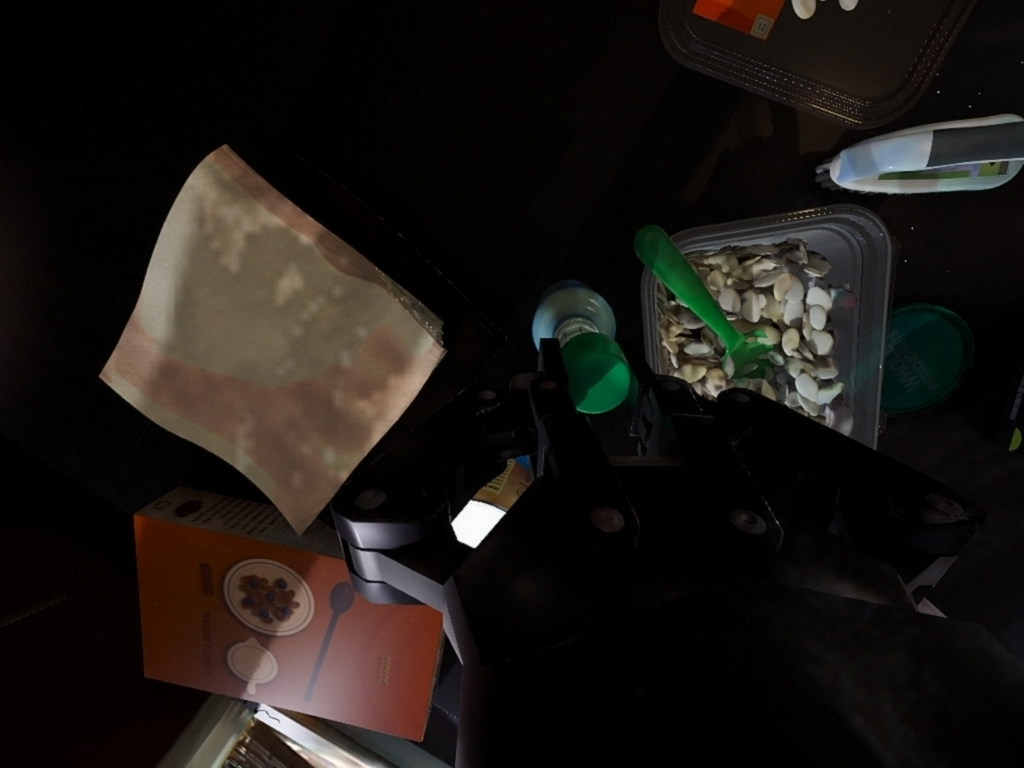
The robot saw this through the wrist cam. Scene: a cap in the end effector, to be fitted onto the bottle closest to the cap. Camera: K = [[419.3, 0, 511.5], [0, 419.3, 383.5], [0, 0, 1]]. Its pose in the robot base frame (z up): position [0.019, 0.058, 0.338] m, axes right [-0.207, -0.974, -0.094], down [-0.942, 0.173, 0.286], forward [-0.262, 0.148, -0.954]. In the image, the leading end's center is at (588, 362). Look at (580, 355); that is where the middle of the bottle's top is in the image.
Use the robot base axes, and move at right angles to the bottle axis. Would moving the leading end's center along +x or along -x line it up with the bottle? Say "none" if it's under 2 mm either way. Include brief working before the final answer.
Move right ≈ -1.9 mm, along [-0.21, -0.98, 0.00]
Move down in the image ≈ 1.0 mm, along [-0.98, 0.21, 0.00]
x: -1.9 × -0.21 + 1.0 × -0.98 = -0.6 mm
Answer: none
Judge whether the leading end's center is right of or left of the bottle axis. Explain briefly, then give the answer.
Leading end at (588, 362), bottle at (580, 355)
Gap along the axis ≈ 16.3 mm
Pushed straight on, it lands at (585, 353)
Its miss has a component of 4.6 px right
Scale that way ≈ 2.38 px/mm
Offset = 4.6 / 2.38 = 1.9 mm
Answer: Right
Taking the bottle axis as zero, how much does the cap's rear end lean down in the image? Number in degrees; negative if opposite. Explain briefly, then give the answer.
Leading end at (588, 362)
10 mm back along its center line: (592, 373)
If it were straight, that would be at (590, 368)
The difference has a component of 5.2 px down in the image
At about 2.65 px/mm, that's 5.2 / 2.65 = 2.0 mm
Its rear end leans asin(2.0 / 10) = 12° that way, so its leading end points up in the image
Answer: 12
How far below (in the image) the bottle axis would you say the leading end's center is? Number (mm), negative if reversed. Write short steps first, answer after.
Leading end at (588, 362), bottle at (580, 355)
Gap along the axis ≈ 16.3 mm
Pushed straight on, it lands at (585, 353)
Its miss has a component of 2.3 px up in the image
Scale that way ≈ 2.31 px/mm
Offset = 2.3 / 2.31 = 1.0 mm
Answer: -1.0
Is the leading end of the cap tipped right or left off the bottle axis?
Left
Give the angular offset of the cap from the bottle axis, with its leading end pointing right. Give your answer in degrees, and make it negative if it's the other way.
-5
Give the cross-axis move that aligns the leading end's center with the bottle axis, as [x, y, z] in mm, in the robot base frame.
[-0.6, 2.1, 0.0]
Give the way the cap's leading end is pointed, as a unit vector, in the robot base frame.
[0.21, 0.05, -0.98]
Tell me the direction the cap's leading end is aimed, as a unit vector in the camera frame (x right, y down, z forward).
[0.00, -0.47, 0.88]
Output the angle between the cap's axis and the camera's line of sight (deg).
27°
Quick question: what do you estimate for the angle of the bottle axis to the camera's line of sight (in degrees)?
13°
